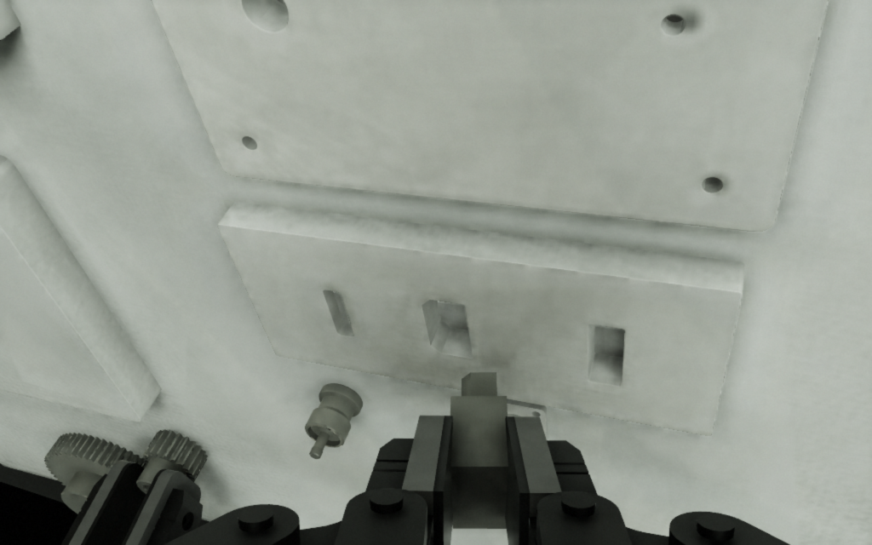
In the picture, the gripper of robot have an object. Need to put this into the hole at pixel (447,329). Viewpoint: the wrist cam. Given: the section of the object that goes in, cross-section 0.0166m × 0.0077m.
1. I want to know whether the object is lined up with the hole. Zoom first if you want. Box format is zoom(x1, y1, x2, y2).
zoom(370, 255, 660, 545)
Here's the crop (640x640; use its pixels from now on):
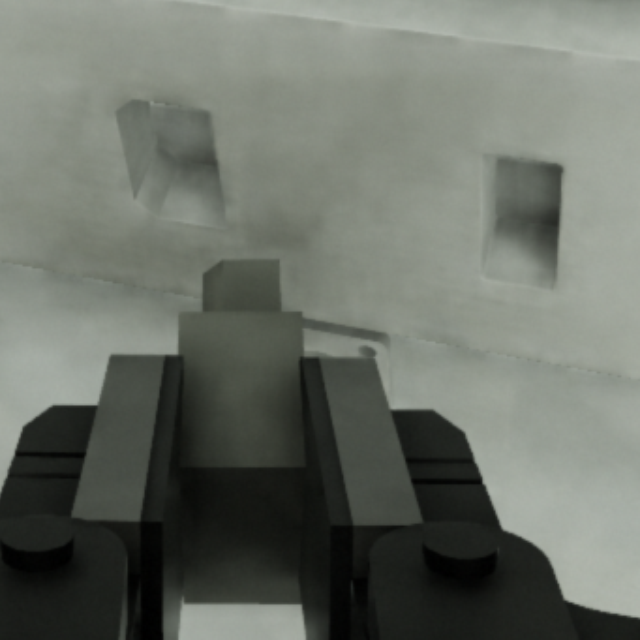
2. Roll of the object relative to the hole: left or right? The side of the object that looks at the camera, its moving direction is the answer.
right
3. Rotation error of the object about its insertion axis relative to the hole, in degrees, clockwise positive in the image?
+3.4
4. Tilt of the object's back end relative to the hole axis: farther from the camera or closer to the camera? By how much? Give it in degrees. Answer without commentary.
11.6° closer
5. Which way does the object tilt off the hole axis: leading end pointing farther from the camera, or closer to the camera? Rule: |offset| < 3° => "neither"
farther
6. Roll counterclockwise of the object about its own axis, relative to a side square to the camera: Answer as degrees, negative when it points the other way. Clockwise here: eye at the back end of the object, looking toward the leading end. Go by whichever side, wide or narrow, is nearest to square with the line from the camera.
0.9
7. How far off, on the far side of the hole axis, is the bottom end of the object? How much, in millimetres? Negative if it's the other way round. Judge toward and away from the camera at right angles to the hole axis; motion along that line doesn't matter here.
2.2
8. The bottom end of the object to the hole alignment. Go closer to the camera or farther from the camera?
closer
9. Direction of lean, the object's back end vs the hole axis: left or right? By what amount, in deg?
13.4° right
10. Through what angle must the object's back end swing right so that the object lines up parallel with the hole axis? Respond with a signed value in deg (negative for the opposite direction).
-13.4
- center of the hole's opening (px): (171, 165)
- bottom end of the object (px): (242, 315)
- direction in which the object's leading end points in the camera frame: [0.04, -0.63, 0.77]
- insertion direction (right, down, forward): [0.30, -0.71, 0.64]
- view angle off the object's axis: 48.4°
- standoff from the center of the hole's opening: 13.1 mm
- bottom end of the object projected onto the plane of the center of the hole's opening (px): (275, 216)
